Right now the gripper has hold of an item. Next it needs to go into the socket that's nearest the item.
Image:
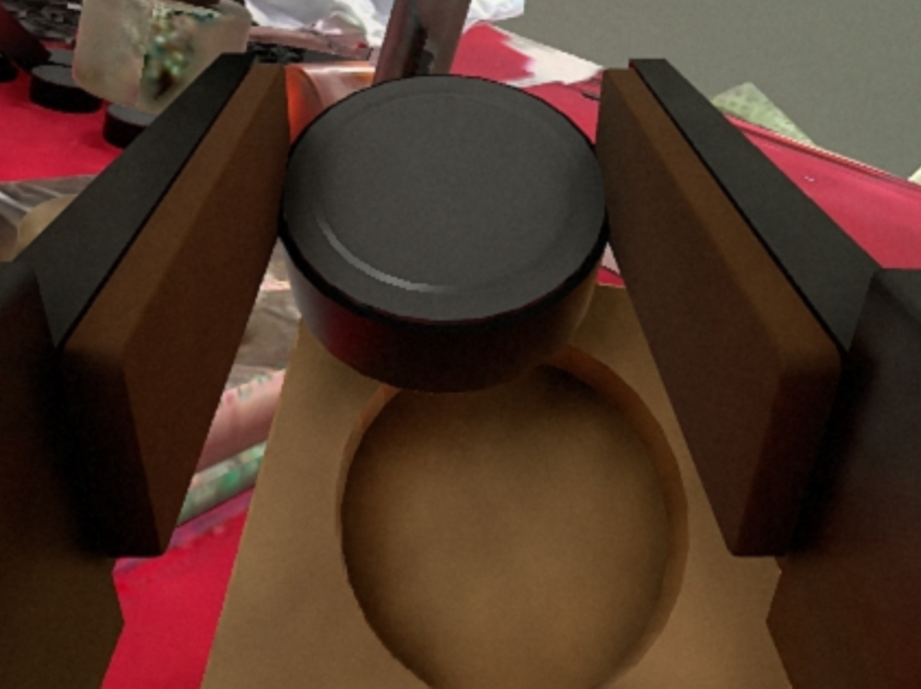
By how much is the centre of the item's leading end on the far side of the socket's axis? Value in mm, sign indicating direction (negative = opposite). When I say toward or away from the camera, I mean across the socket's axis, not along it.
21.3
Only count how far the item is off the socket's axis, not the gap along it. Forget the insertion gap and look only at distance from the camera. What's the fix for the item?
Move it toward the camera.
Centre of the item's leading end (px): (442, 260)
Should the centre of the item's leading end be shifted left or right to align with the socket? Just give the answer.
Right
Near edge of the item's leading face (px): (406, 397)
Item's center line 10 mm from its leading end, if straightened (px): (445, 216)
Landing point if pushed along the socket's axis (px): (439, 297)
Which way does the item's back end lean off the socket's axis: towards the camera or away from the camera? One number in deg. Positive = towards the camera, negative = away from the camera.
-8
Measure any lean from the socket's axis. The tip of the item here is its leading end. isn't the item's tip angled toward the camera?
yes
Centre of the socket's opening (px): (511, 496)
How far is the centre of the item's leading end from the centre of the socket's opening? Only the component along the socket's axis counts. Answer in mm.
Can't tell exactly from nearly end-on: roughly 3 to 14 mm. A side view would settle it.
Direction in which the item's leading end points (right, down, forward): [-0.02, 0.68, 0.74]
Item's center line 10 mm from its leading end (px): (444, 205)
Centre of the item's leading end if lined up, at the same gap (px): (522, 475)
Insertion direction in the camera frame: [-0.04, 0.56, 0.82]
